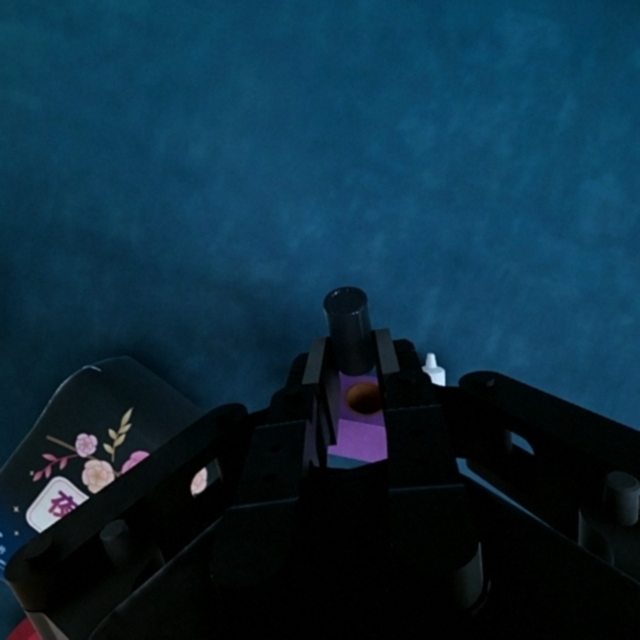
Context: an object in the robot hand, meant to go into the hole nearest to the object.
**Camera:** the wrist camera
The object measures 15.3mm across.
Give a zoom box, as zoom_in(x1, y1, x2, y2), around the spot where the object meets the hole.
zoom_in(300, 260, 490, 450)
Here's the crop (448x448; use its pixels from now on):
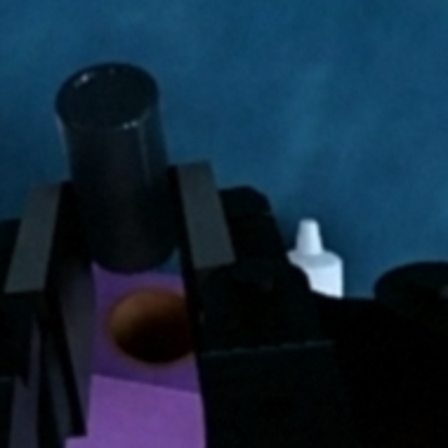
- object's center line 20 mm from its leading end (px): [116, 151]
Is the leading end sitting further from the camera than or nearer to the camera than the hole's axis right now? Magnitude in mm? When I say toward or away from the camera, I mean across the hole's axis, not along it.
2 mm further
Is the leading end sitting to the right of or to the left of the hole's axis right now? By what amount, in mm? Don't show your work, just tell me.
4 mm left
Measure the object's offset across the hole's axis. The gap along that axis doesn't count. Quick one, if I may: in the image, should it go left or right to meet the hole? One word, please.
right
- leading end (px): [132, 238]
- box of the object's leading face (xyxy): [85, 204, 179, 276]
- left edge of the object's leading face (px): [85, 241]
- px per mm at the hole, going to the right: 5.8
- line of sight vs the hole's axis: 40.1°
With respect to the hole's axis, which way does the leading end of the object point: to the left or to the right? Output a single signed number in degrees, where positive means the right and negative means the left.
6.3
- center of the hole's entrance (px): [156, 326]
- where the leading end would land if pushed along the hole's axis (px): [133, 316]
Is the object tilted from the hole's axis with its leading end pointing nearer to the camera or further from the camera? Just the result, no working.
further
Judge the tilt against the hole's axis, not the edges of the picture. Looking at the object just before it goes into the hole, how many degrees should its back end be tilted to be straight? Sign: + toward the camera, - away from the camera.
-4.0°
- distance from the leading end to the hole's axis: 5 mm
